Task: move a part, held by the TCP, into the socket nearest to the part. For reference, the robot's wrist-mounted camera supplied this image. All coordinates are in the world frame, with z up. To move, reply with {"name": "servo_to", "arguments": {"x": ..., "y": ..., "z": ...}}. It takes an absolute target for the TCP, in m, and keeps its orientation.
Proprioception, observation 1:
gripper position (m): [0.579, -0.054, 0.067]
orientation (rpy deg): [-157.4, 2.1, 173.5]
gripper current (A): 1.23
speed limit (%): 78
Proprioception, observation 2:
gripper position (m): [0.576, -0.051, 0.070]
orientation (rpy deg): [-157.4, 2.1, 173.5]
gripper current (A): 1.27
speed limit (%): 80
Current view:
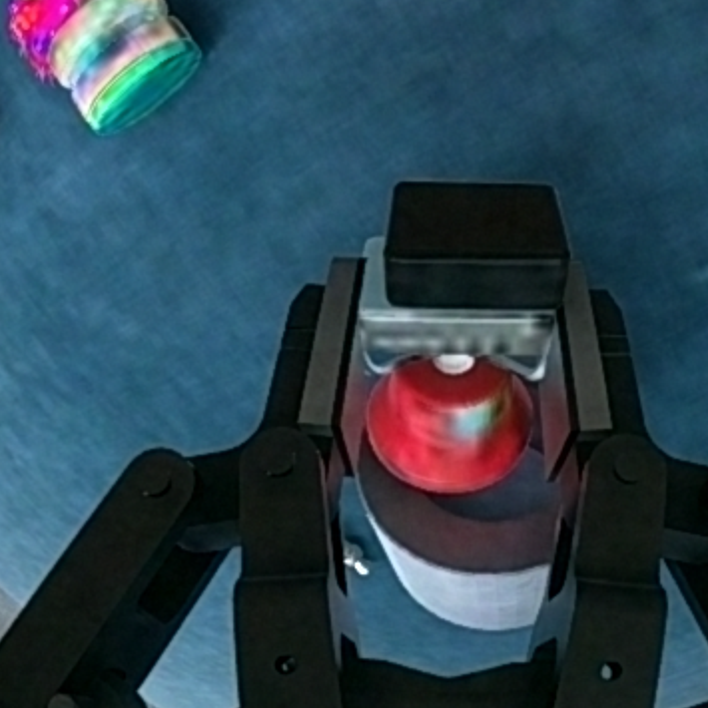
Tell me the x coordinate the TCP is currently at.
0.576
